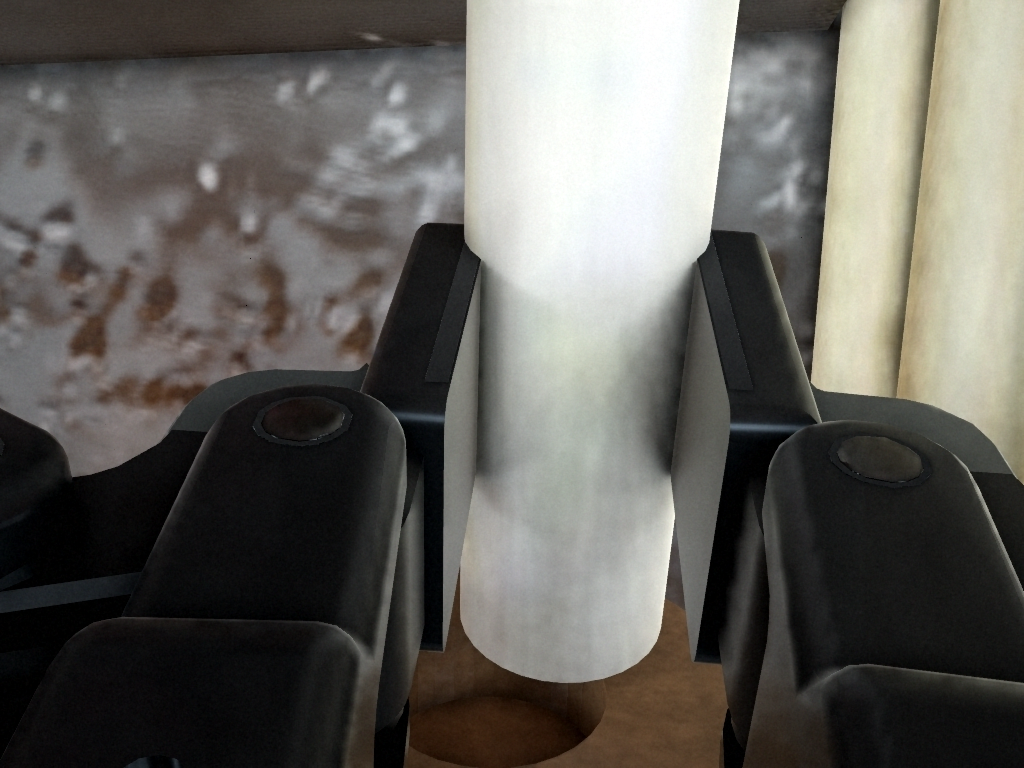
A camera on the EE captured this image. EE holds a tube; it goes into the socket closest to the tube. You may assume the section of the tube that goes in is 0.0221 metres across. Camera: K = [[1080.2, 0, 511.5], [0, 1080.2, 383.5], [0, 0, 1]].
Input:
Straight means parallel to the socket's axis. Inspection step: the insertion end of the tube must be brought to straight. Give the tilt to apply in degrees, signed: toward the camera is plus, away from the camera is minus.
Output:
7°

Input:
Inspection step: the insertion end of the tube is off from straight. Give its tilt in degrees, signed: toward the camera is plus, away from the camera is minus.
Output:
-7°

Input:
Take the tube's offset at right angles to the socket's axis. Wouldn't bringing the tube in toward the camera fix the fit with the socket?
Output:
No

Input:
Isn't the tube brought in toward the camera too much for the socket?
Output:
Yes

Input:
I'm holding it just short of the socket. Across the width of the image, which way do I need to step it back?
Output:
To the left.
